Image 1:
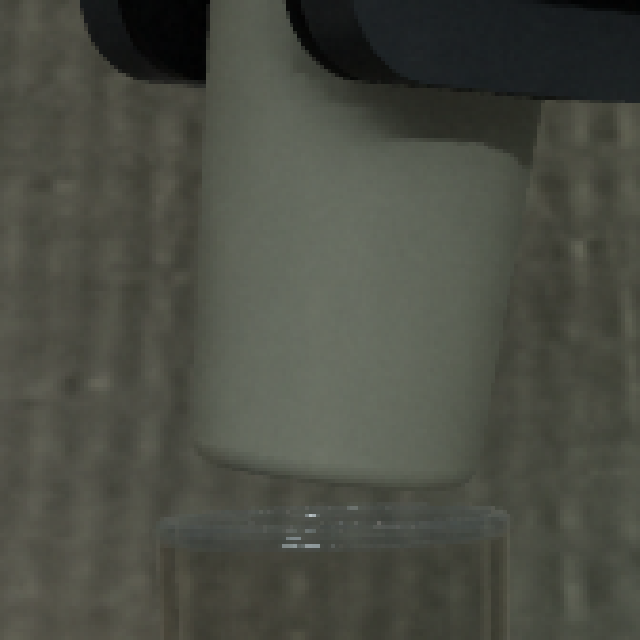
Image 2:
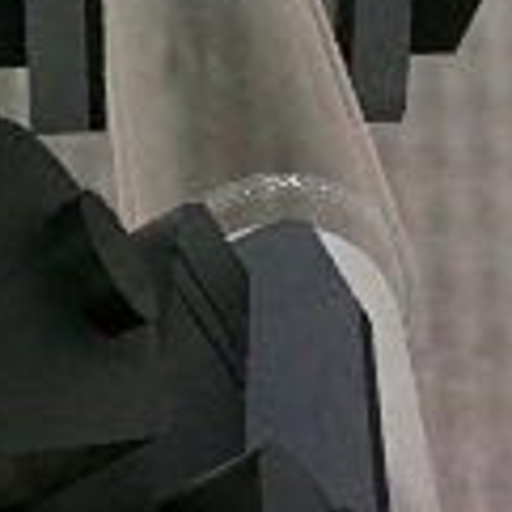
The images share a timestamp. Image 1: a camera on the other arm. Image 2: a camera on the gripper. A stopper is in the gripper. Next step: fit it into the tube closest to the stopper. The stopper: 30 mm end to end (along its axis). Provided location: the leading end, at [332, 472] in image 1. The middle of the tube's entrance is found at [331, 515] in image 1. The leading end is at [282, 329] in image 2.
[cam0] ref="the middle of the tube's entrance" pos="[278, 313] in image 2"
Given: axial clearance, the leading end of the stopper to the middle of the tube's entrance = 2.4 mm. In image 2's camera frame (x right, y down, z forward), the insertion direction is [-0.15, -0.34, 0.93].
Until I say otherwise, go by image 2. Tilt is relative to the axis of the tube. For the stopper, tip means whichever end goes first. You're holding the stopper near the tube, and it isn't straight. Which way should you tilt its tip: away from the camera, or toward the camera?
toward
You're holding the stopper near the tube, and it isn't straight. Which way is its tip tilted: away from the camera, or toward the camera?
away
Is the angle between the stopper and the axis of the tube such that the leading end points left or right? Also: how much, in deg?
right, 7°
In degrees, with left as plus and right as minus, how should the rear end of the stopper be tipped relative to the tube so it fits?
-7°
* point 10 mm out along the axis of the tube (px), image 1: [328, 335]
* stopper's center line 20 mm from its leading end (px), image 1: [372, 104]
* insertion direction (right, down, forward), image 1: [0.03, 0.98, 0.20]
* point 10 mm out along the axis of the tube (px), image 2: [296, 386]
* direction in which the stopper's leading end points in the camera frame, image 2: [-0.03, -0.30, 0.95]
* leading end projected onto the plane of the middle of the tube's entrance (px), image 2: [278, 312]
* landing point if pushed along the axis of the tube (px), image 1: [332, 515]
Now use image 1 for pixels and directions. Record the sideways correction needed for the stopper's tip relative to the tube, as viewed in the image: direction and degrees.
Right, 7°
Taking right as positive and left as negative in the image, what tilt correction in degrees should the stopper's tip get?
7°
